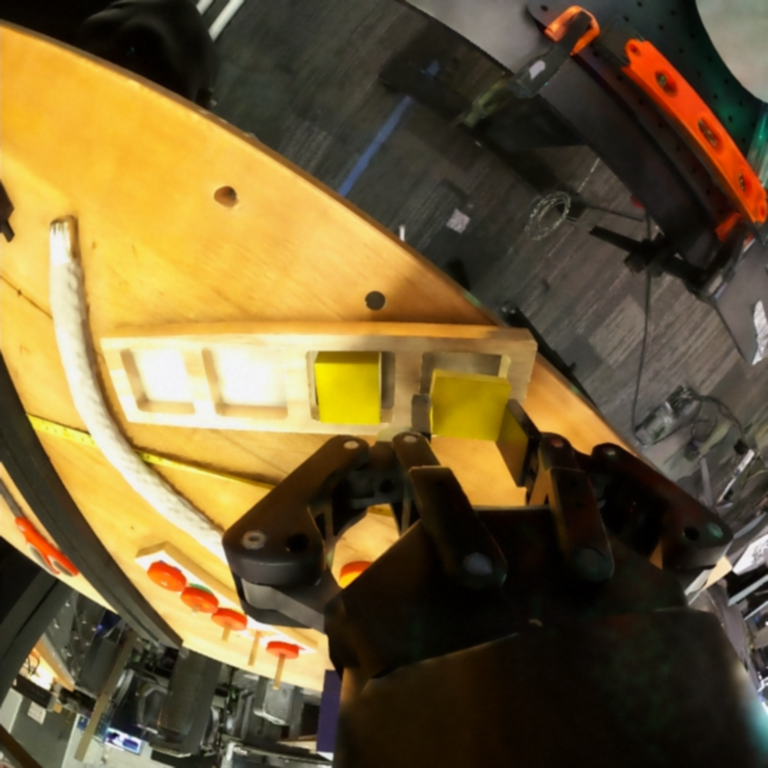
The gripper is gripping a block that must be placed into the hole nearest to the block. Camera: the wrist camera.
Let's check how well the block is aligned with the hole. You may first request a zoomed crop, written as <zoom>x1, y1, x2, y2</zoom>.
<zoom>330, 310, 510, 490</zoom>
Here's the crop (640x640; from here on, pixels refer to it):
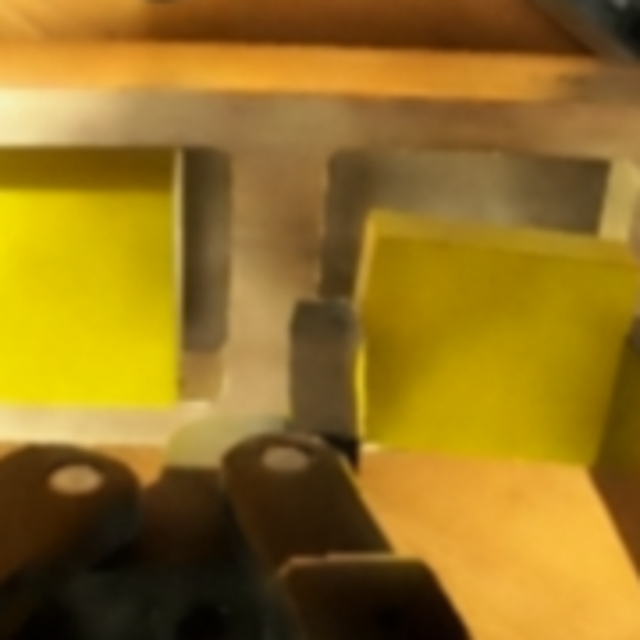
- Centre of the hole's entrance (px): [470, 286]
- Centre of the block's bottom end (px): [478, 323]
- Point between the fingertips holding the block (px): [471, 368]
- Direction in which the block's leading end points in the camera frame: [0.04, -0.34, 0.94]
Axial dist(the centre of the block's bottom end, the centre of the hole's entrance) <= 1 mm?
No
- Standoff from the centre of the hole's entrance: 8.8 mm
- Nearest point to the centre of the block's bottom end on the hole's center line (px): [480, 325]
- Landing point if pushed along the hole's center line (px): [467, 285]
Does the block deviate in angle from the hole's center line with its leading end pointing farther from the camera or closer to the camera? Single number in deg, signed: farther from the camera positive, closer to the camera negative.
11
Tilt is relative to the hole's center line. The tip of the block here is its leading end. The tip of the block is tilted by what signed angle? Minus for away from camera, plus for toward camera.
-11°
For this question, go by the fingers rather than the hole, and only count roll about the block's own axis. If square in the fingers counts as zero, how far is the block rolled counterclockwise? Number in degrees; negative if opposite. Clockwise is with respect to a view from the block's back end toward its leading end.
-4
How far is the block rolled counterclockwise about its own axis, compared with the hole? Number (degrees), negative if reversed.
-5
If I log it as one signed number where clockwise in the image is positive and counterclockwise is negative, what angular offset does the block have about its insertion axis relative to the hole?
5°
